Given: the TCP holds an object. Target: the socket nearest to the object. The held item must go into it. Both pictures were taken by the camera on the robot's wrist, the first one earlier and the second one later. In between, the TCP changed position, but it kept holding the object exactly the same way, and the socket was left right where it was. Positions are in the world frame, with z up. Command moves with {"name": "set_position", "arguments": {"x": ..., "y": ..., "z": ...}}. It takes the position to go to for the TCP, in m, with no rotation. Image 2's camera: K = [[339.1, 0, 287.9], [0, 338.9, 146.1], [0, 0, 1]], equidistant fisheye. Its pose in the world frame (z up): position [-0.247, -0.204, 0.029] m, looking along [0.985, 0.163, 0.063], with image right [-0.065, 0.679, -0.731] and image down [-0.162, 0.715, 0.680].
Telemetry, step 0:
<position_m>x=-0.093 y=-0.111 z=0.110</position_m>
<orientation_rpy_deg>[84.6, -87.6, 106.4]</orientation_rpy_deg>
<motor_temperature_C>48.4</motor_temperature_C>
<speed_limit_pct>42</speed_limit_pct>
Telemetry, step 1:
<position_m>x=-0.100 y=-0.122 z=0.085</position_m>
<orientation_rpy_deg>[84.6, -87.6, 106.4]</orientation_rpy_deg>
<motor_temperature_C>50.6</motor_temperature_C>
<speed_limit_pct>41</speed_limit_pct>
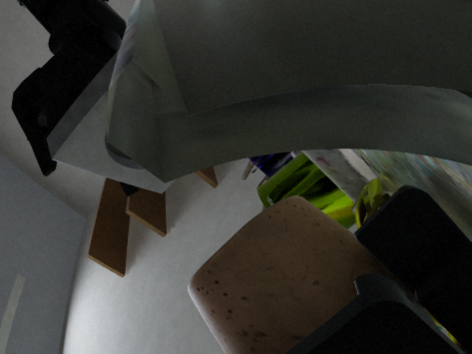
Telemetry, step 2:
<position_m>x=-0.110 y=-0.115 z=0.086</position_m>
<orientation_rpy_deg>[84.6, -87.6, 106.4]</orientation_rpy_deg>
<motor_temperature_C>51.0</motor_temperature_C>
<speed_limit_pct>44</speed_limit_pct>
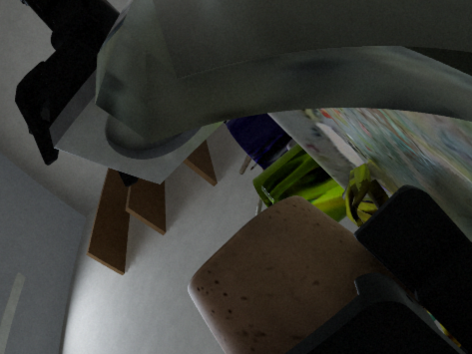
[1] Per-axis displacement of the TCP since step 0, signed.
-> x=-0.017 y=-0.004 z=-0.024

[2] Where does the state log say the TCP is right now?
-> x=-0.110 y=-0.115 z=0.086
